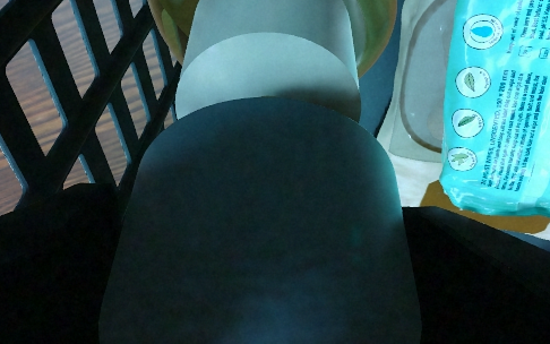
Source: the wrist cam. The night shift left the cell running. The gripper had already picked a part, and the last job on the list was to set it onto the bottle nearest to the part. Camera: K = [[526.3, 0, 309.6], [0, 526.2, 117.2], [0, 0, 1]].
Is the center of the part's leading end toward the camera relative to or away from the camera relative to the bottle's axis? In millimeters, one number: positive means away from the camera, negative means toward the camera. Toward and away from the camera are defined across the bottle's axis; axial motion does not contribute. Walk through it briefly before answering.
Leading end at [268, 196], bottle at [269, 117]
Gap along the axis ≈ 13.0 mm
Pushed straight on, it lands at [270, 132]
Its miss has a component of 15.5 px away from the camera
Scale that way ≈ 5.07 px/mm
Offset = 15.5 / 5.07 = 3.1 mm
Answer: +3.1

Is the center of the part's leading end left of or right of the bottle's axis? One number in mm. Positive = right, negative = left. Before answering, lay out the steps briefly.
Leading end at [268, 196], bottle at [269, 117]
Gap along the axis ≈ 13.0 mm
Pushed straight on, it lands at [270, 132]
Its miss has a component of 1.4 px right
Scale that way ≈ 6.67 px/mm
Offset = 1.4 / 6.67 = 0.2 mm
Answer: +0.2

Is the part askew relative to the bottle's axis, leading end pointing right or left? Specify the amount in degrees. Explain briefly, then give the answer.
Leading end at [268, 196]
10 mm back along its center line: [266, 260]
If it were straight, that would be at [266, 260]
The difference has a component of 0.3 px left
At about 8.45 px/mm, that's 0.3 / 8.45 = 0.0 mm
Its tail end leans asin(0.0 / 10) = 0° that way
Answer: 0°

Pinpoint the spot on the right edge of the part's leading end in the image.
[394, 199]

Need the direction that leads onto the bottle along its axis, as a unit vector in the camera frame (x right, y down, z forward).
[-0.04, -0.64, 0.77]

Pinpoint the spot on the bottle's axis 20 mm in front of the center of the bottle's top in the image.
[265, 223]

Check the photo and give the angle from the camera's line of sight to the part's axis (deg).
49

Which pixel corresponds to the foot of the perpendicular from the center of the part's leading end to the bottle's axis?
[267, 180]
